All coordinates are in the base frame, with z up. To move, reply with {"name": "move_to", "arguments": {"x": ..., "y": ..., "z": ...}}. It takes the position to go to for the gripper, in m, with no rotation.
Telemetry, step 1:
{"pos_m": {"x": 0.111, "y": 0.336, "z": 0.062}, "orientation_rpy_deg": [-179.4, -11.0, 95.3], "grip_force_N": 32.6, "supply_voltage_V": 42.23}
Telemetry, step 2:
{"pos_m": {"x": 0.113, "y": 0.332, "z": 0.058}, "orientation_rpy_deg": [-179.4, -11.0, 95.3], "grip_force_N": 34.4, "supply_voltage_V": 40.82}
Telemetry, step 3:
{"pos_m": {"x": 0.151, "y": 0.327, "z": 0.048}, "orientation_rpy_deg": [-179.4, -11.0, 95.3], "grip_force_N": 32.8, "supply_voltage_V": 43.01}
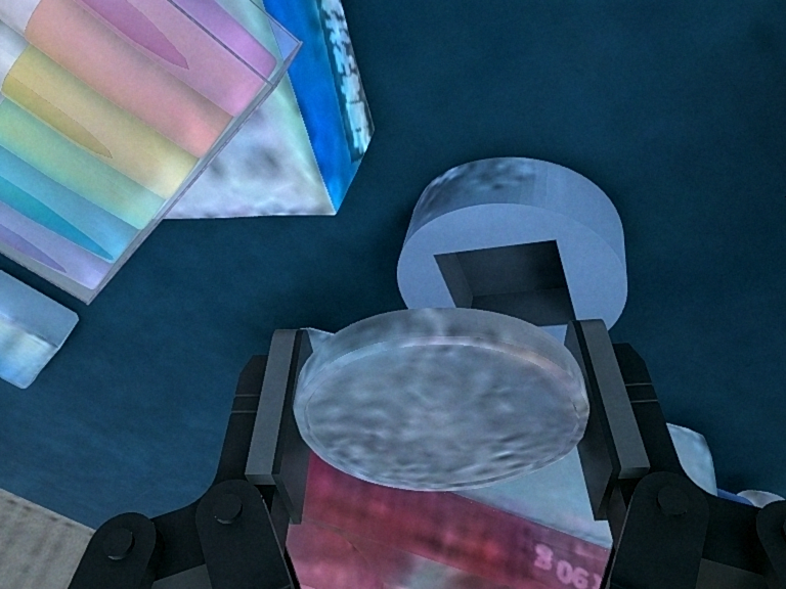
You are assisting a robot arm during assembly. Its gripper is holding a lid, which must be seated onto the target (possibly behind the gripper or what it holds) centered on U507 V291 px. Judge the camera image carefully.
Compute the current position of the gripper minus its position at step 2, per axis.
{"x": 0.038, "y": -0.005, "z": -0.010}
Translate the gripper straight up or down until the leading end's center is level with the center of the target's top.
{"name": "move_to", "arguments": {"x": 0.151, "y": 0.327, "z": 0.007}}
